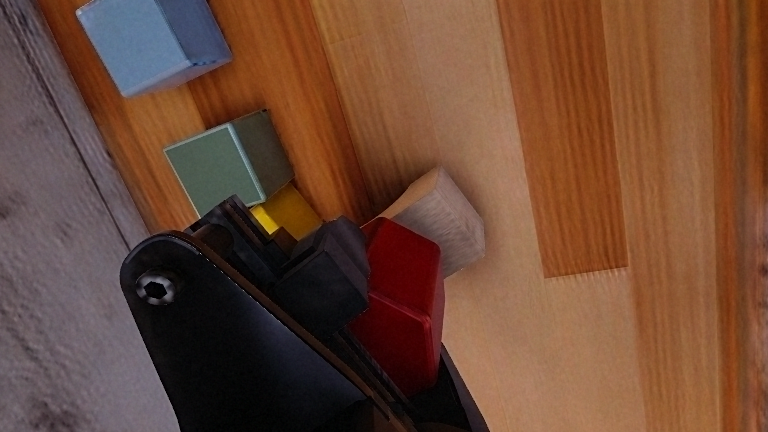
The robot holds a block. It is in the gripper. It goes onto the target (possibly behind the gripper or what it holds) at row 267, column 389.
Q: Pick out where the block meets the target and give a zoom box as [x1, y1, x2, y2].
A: [250, 72, 610, 432]
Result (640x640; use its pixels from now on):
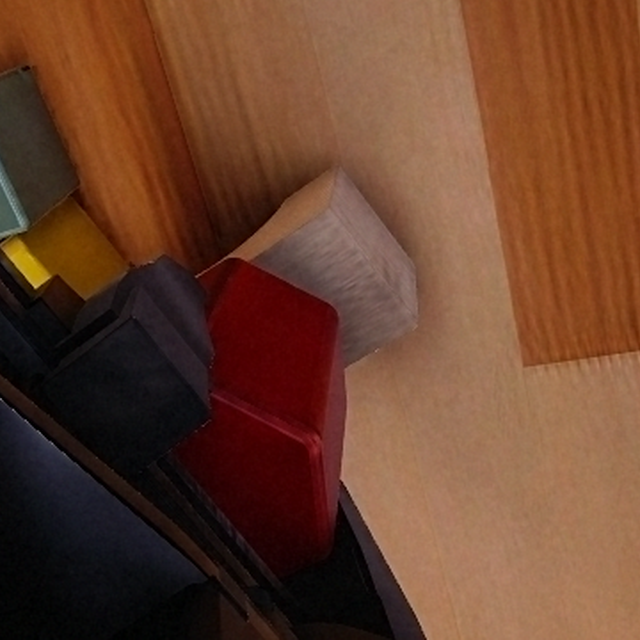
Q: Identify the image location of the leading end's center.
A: (243, 358)
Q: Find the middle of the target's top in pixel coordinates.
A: (247, 346)
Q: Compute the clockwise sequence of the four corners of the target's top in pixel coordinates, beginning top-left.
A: (91, 364), (328, 206), (420, 327), (179, 463)
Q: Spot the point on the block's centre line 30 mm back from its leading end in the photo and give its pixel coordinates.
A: (210, 454)
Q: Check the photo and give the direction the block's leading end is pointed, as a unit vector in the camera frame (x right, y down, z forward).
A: [0.18, -0.37, 0.91]
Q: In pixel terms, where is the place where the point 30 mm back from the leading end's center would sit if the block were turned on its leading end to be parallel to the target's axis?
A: (209, 456)
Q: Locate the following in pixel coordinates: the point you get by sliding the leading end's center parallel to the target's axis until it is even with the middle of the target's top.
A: (250, 339)
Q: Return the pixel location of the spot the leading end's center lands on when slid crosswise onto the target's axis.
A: (240, 366)
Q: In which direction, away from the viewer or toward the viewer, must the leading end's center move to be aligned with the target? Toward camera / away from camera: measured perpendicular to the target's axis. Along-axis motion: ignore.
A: Away
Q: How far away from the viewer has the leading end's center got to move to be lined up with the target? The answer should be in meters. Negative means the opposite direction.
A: 0.0019
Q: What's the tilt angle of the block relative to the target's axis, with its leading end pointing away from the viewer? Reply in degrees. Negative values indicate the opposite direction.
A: 1
